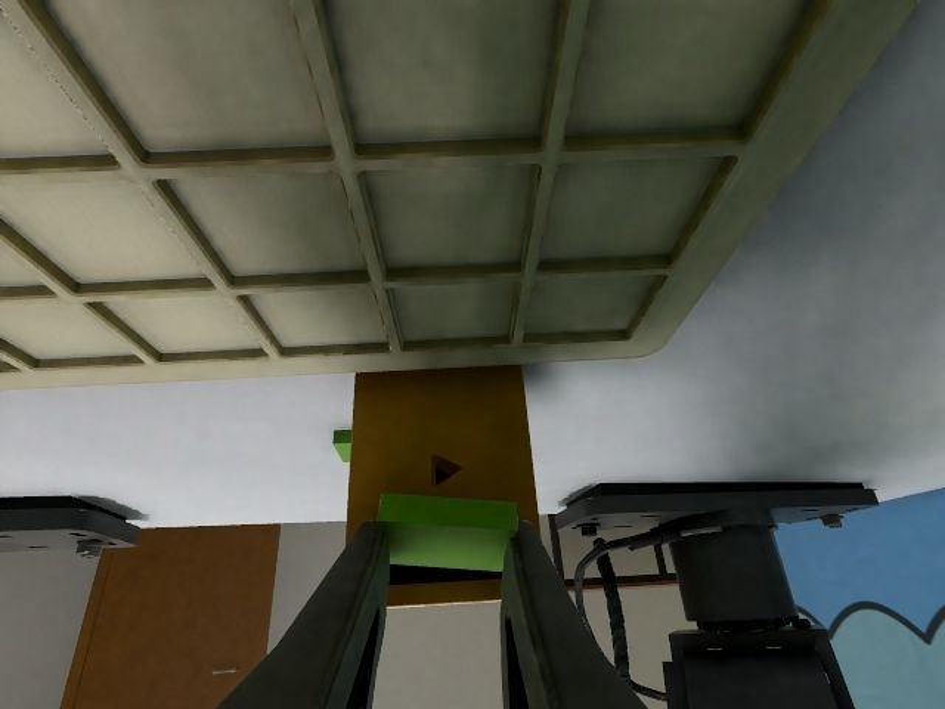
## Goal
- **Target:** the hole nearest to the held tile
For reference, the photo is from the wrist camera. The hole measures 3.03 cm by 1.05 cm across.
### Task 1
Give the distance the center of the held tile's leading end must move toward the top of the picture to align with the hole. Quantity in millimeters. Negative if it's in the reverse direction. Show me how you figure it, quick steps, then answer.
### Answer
Leading end at (446, 555), hole at (444, 556)
Gap along the axis ≈ 4.5 mm
Pushed straight in, it lands at (447, 557)
Its miss has a component of 0.6 px toward the bottom of the picture
Scale that way ≈ 4.73 px/mm
Offset = 0.6 / 4.73 = 0.1 mm
=> 0.1
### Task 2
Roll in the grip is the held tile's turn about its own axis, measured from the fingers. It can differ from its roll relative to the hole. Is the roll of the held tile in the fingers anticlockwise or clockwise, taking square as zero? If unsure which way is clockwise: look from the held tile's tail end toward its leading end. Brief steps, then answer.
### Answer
Across its leading end, its midline runs from (389, 551) to (503, 559)
Square in the fingers, that would run from (388, 553) to (503, 557)
So it's rolled about 2° clockwise
=> Clockwise
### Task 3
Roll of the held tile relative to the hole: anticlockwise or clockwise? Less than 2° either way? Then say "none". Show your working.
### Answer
Across its leading end, its midline runs from (389, 551) to (503, 559)
Matched to the hole, that would run from (388, 557) to (502, 552)
So it's rolled about 6° clockwise
=> Clockwise
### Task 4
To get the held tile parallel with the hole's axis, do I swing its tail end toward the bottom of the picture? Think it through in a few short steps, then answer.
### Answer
Leading end at (446, 555)
20 mm back along its center line: (447, 521)
If it were straight, that would be at (440, 544)
The difference has a component of 23.6 px toward the top of the picture
At about 5.67 px/mm, that's 23.6 / 5.67 = 4.2 mm
Its tail end leans asin(4.2 / 20) = 12° that way, so its leading end points toward the bottom of the picture
=> Yes
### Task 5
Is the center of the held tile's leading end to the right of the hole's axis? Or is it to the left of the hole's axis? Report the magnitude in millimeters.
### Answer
0.6 mm right
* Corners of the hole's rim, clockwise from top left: (378, 536), (508, 528), (512, 578), (377, 586)
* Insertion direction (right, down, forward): [0.01, 0.46, 0.89]
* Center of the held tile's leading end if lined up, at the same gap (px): (443, 554)
